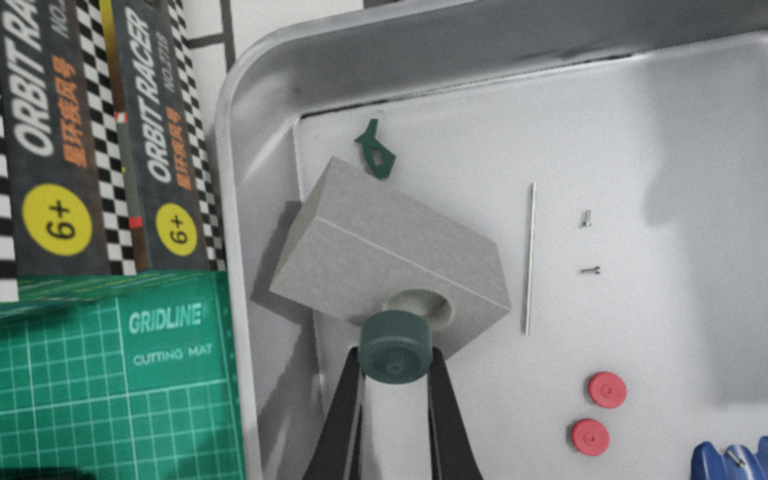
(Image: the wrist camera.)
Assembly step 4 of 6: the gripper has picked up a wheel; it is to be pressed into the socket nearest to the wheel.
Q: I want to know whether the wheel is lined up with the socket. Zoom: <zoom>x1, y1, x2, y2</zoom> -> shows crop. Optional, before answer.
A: <zoom>290, 220, 500, 430</zoom>
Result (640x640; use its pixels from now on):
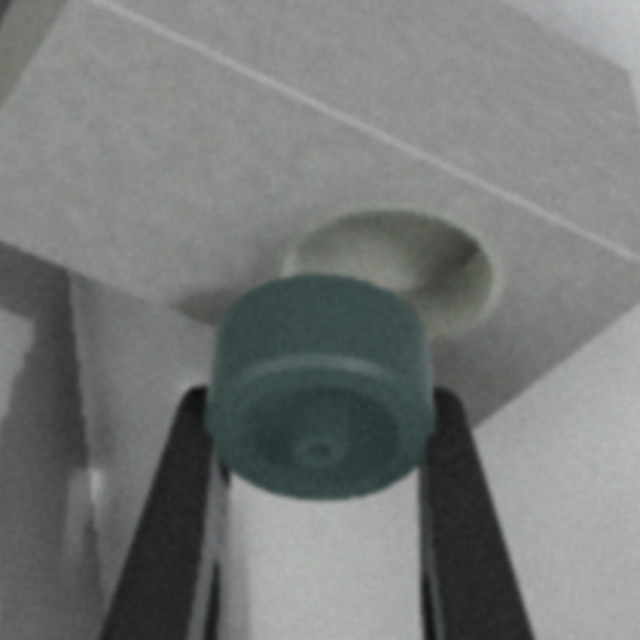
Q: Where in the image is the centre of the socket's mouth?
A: (386, 280)
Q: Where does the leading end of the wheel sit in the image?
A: (321, 343)
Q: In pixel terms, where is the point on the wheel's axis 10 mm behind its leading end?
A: (319, 428)
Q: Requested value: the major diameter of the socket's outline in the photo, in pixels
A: 210 px
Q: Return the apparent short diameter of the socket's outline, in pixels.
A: 134 px
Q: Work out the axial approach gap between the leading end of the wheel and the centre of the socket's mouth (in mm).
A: 9 mm
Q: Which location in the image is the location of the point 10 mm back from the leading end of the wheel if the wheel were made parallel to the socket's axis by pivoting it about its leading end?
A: (318, 433)
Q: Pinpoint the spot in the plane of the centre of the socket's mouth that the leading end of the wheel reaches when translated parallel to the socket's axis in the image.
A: (323, 268)
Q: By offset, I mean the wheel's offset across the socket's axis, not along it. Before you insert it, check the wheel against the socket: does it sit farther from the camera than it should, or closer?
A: Closer
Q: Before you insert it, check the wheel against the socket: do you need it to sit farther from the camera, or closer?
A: Farther
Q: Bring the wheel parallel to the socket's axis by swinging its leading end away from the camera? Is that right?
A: no
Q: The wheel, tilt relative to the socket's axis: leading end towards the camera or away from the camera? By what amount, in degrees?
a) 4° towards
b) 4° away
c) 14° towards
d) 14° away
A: b
